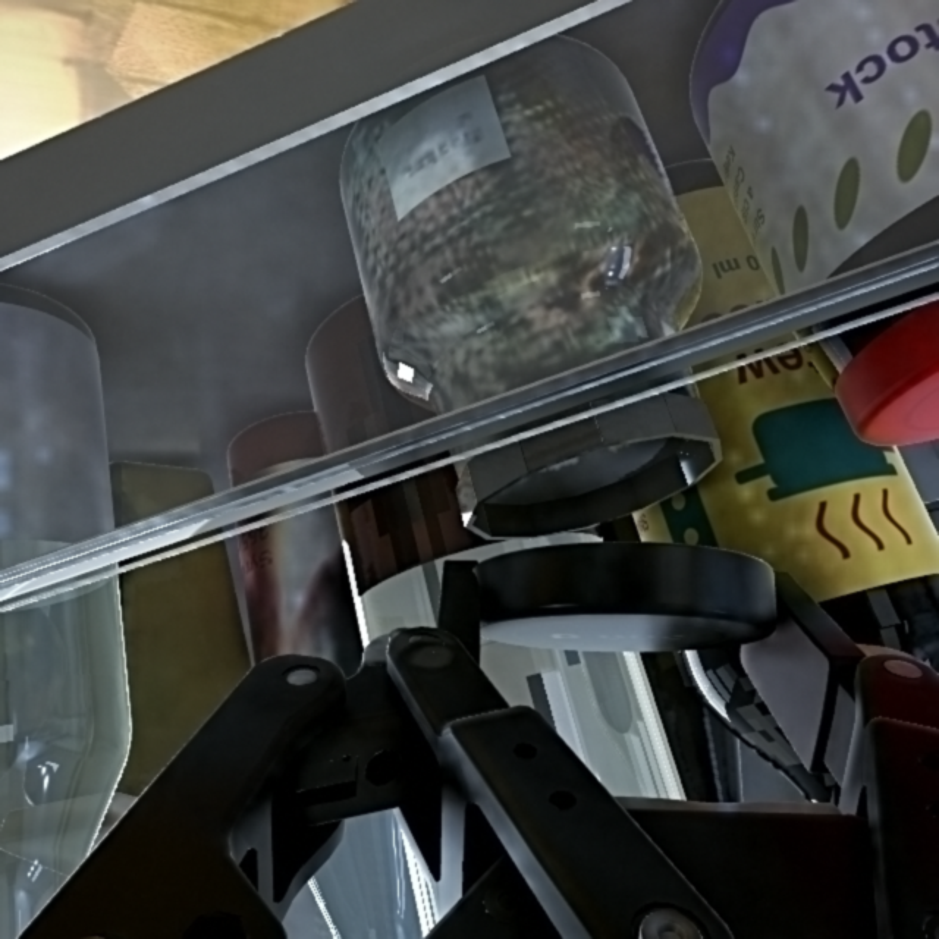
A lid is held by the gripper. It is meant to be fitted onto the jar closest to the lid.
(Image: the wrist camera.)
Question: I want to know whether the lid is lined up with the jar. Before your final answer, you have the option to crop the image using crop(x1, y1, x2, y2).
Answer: crop(350, 320, 890, 860)
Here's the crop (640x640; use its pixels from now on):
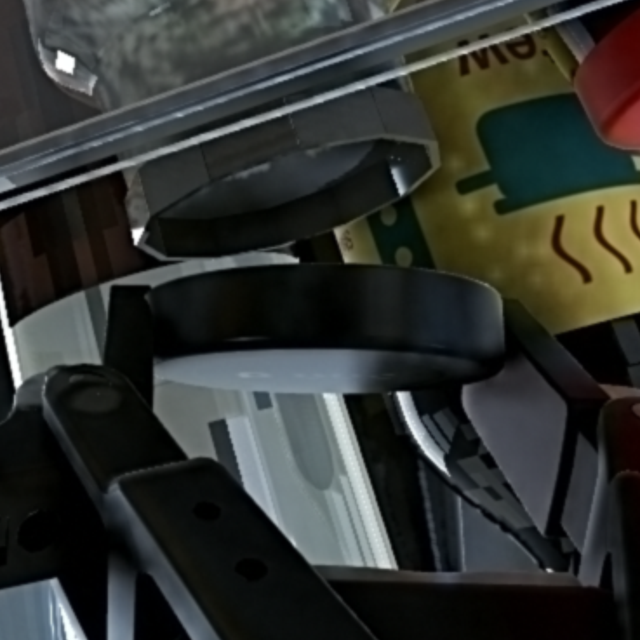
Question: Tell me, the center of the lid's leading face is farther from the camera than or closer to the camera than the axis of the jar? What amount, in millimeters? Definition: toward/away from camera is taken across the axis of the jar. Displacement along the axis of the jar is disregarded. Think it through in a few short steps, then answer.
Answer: Leading end at [315, 303], jar at [288, 206]
Gap along the axis ≈ 15.3 mm
Pushed straight on, it lands at [289, 219]
Its miss has a component of 12.6 px farther from the camera
Scale that way ≈ 1.6 px/mm
Offset = 12.6 / 1.6 = 7.9 mm
Answer: Farther, 7.9 mm
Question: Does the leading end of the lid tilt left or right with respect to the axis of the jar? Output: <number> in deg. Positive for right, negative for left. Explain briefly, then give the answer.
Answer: Leading end at [315, 303]
10 mm back along its center line: [317, 363]
If it were straight, that would be at [333, 361]
The difference has a component of 15.9 px left
At about 6.1 px/mm, that's 15.9 / 6.1 = 2.6 mm
Its back end leans asin(2.6 / 10) = 15° that way, so its leading end points right
Answer: 15
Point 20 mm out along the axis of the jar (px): [324, 322]
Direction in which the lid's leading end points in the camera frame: [0.03, -0.95, 0.32]
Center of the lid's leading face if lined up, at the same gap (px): [315, 294]
